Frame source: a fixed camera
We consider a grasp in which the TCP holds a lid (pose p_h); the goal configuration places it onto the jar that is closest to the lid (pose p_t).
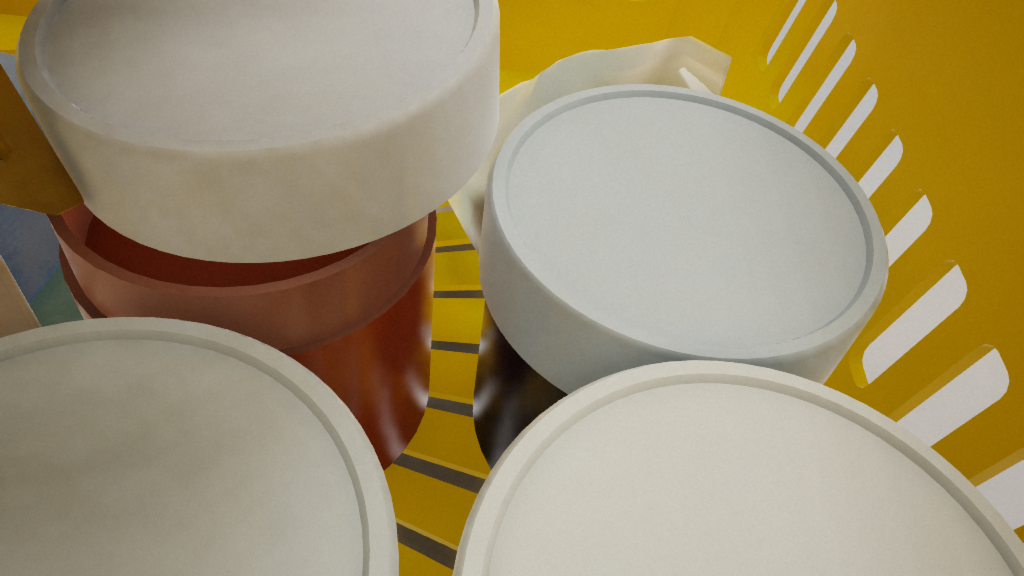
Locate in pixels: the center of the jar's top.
(245, 156)

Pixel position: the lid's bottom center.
(290, 112)

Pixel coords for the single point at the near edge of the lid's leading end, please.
(319, 258)

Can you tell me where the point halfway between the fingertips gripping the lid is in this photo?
(282, 98)

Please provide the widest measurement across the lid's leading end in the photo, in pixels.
433

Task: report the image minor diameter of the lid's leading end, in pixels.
254

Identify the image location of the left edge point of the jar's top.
(40, 178)

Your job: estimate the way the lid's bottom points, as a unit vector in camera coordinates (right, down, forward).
[-0.02, 0.66, 0.75]

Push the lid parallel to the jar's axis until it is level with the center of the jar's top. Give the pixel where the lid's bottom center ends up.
(294, 144)

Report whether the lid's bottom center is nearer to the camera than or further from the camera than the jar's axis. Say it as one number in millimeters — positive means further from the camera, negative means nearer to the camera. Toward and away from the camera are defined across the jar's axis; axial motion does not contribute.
1.6

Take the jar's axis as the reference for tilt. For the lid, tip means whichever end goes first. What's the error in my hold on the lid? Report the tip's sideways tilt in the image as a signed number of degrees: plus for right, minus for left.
5°

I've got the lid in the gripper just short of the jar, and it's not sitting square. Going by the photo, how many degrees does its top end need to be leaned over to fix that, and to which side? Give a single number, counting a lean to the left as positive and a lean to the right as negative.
-5°

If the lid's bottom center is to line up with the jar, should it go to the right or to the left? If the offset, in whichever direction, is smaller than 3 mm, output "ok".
Left

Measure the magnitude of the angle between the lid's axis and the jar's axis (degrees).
5
